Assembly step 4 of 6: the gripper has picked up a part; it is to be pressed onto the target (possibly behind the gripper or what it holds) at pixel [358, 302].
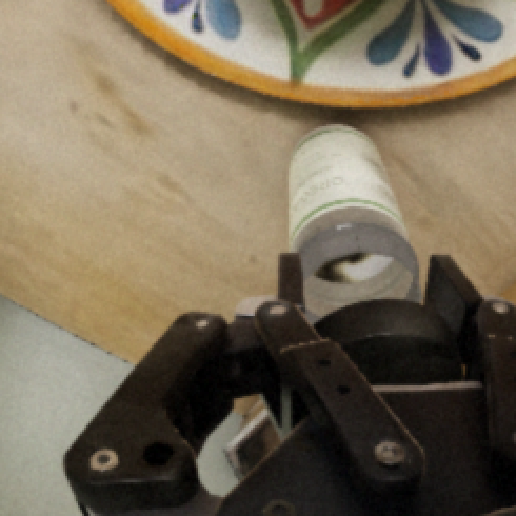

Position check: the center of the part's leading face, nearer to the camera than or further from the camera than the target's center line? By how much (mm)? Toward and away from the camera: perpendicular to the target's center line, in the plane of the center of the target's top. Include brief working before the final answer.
Leading end at (376, 357), target at (358, 302)
Gap along the axis ≈ 21.6 mm
Pushed straight on, it lands at (367, 311)
Its miss has a component of 10.3 px further from the camera
Scale that way ≈ 2.16 px/mm
Offset = 10.3 / 2.16 = 4.8 mm
So: 4.8 mm further

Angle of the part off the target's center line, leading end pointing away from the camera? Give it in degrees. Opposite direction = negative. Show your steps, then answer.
If it were straight, the part would be seen about 48° from end-on
It's seen about 50° from end-on
Its tail end leans 50 - 48 = 2° further from the camera, so its leading end points nearer to the camera
So: -2

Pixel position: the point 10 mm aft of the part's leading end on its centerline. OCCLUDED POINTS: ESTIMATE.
(380, 382)

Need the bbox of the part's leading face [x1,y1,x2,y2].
[295, 297, 453, 404]

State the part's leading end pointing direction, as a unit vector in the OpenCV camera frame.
[-0.06, -0.68, 0.73]

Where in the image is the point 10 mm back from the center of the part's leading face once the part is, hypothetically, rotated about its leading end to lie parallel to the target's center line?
(380, 381)
